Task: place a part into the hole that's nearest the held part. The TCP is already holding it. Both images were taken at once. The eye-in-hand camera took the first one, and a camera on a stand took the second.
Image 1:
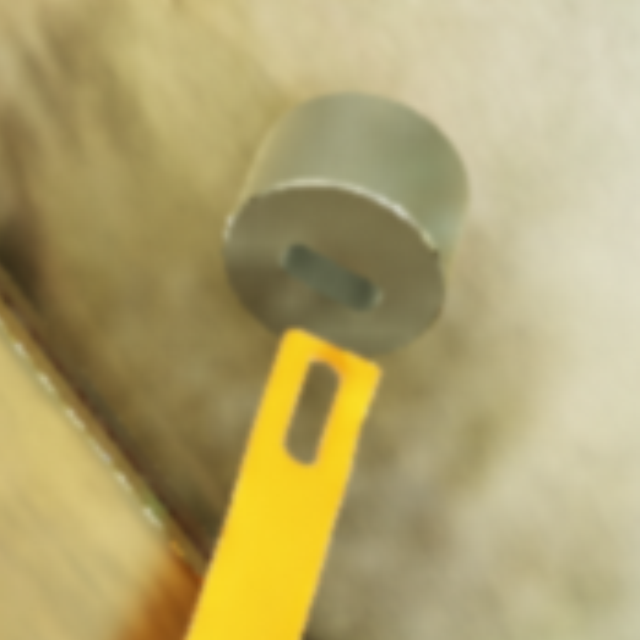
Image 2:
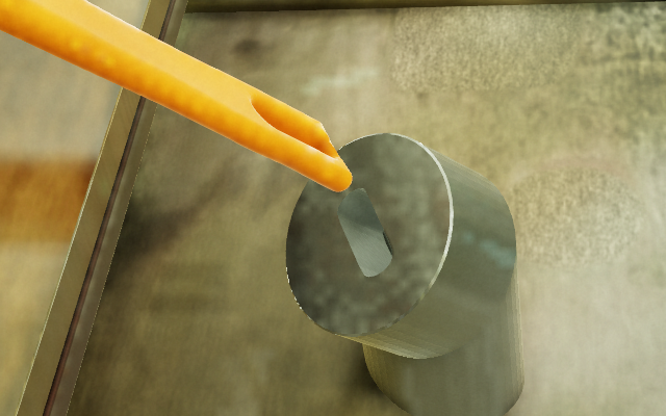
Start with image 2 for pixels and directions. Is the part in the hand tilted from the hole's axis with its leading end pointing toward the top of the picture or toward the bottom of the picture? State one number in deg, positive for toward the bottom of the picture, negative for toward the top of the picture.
0
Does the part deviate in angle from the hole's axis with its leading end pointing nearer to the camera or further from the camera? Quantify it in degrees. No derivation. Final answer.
Further, 1°
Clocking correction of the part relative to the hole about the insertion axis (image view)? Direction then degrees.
CW 6 deg
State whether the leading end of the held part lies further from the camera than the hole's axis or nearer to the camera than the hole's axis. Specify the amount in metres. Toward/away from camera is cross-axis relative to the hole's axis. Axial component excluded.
Nearer, 0.011 m
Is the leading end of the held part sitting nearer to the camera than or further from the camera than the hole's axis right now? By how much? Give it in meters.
Nearer, 0.011 m
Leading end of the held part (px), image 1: [333, 350]
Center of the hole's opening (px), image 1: [330, 279]
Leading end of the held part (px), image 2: [331, 159]
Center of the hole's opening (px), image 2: [364, 232]
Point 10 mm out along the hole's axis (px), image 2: [341, 222]
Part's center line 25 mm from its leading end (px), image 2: [265, 127]
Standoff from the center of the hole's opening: 0.035 m
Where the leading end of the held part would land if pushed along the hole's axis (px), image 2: [414, 198]
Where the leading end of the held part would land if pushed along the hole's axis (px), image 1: [370, 236]
